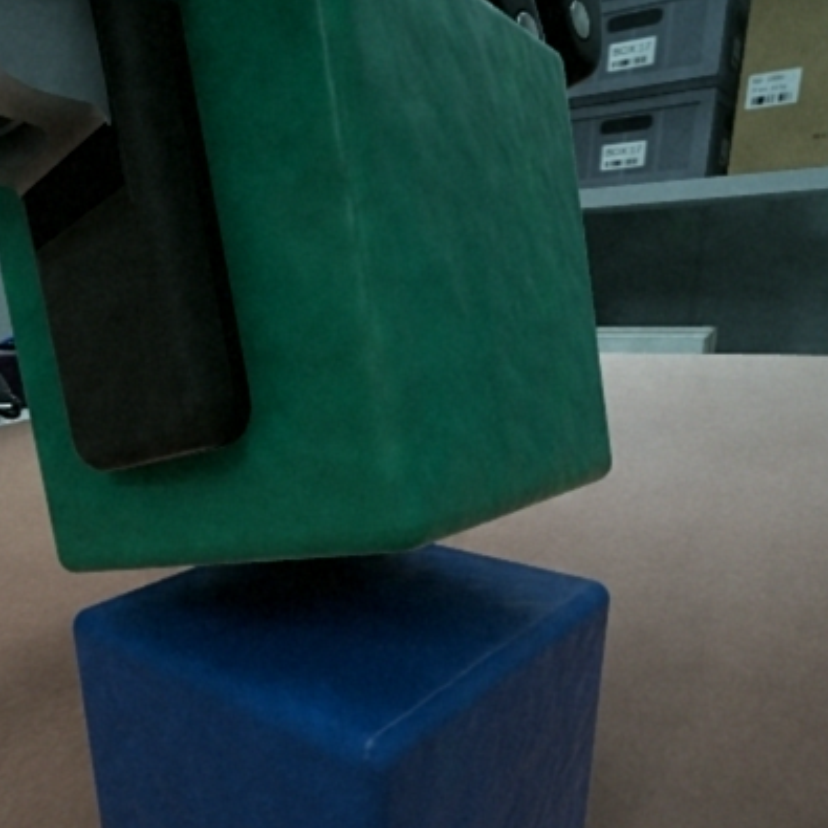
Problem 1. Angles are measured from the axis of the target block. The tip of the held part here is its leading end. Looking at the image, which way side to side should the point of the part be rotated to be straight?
Left

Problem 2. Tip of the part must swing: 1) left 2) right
1

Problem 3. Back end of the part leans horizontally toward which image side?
Left

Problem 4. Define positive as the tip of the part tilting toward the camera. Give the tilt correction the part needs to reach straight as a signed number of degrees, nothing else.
-13

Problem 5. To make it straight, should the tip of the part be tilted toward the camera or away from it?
The tip should be tilted 13° away from the camera.

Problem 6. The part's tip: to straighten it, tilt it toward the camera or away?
Away, by 13°.
